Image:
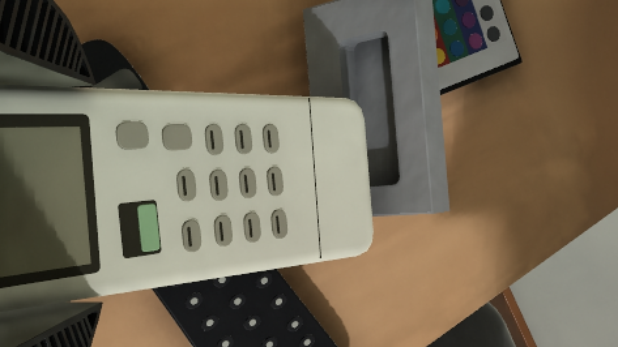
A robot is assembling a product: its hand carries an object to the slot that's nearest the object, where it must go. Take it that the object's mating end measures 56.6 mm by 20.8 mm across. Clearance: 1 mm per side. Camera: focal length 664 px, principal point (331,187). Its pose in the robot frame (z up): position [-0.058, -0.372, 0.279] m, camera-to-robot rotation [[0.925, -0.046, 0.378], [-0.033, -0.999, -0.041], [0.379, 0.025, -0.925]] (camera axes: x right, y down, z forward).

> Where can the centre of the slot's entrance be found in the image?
(368,110)
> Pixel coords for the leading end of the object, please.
(353,176)
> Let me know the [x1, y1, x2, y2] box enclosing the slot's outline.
[338, 28, 400, 188]
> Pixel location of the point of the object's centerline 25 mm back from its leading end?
(300,180)
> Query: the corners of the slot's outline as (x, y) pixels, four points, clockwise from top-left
(338,40), (387,28), (400,184), (350,188)
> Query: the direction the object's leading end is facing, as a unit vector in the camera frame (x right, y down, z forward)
[0.76, -0.06, 0.64]
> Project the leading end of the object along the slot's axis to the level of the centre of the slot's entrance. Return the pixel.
(369,175)
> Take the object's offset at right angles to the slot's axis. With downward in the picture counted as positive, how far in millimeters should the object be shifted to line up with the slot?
-25.0 mm
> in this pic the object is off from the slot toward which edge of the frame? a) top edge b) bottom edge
b
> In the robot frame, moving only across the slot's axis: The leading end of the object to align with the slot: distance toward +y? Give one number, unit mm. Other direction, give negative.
25.0
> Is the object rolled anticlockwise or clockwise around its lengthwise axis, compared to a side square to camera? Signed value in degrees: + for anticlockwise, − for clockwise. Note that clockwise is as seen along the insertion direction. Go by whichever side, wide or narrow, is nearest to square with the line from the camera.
2
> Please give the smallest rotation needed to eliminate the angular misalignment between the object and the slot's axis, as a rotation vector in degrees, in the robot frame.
[0, 14, 0]
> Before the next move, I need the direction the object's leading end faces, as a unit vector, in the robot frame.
[0.95, 0.01, -0.31]
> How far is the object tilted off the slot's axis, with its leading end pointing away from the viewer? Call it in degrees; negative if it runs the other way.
-13
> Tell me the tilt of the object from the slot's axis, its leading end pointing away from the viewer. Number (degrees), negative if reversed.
-13
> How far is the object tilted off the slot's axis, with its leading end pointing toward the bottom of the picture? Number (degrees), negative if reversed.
-1
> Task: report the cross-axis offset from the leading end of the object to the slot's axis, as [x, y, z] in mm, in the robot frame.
[0.3, 25.0, 0.5]
